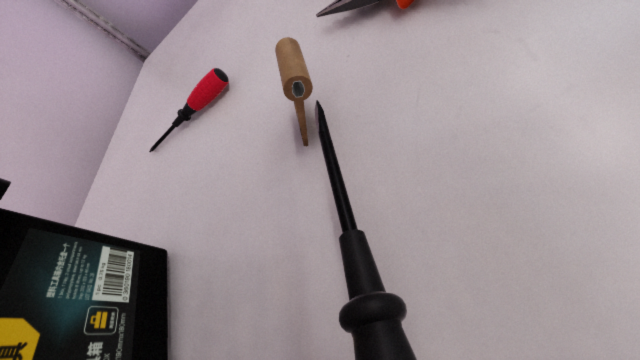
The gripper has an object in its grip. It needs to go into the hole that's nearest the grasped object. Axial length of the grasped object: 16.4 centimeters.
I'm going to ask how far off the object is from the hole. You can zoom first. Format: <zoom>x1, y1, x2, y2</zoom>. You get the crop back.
<zoom>230, 0, 400, 170</zoom>
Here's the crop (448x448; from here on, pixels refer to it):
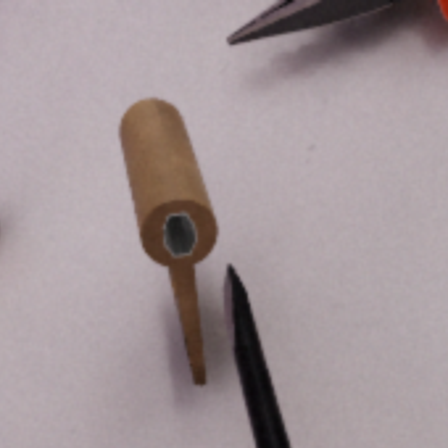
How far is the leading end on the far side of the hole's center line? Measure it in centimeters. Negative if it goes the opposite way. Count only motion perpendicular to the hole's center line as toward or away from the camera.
-0.79
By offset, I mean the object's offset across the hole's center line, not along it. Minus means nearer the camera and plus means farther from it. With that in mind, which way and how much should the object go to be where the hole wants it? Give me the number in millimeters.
+7.9 mm
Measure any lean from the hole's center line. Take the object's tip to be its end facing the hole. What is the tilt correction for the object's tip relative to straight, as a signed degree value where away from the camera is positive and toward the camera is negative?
-4°
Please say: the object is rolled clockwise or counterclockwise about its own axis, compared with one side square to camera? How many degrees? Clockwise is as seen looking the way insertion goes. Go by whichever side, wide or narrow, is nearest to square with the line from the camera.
Clockwise, 24°
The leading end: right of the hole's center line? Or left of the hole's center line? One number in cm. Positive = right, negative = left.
+0.64
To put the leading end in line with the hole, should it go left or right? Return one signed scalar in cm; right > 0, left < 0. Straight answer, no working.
-0.64
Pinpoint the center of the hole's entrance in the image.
(179, 235)
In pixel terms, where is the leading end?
(227, 276)
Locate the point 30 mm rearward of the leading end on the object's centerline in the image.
(258, 393)
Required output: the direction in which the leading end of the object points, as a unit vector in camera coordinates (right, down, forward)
[-0.16, -0.74, 0.65]
